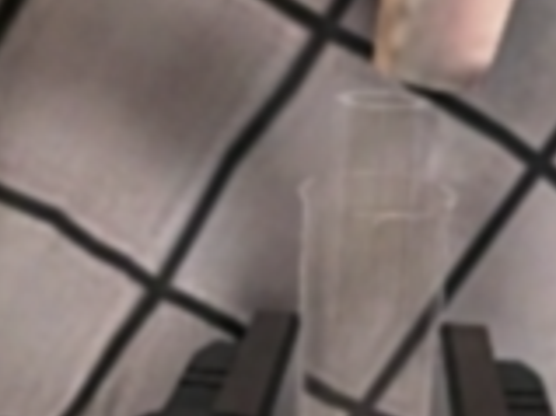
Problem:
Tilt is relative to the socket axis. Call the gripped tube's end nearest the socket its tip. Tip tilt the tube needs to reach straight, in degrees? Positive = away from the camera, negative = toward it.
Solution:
-3°

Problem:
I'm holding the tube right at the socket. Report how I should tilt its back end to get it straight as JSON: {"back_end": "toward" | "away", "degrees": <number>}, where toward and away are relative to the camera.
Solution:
{"back_end": "away", "degrees": 3}

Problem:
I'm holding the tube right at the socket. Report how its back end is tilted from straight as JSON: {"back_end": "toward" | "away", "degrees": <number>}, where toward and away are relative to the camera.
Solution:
{"back_end": "toward", "degrees": 3}

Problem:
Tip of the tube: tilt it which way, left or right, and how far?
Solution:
9° to the right

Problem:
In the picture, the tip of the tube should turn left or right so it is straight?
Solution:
right

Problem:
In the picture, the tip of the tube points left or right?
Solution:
left

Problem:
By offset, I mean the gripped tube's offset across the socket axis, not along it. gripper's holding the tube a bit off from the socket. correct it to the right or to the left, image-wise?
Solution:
to the right

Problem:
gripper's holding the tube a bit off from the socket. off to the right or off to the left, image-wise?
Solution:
to the left
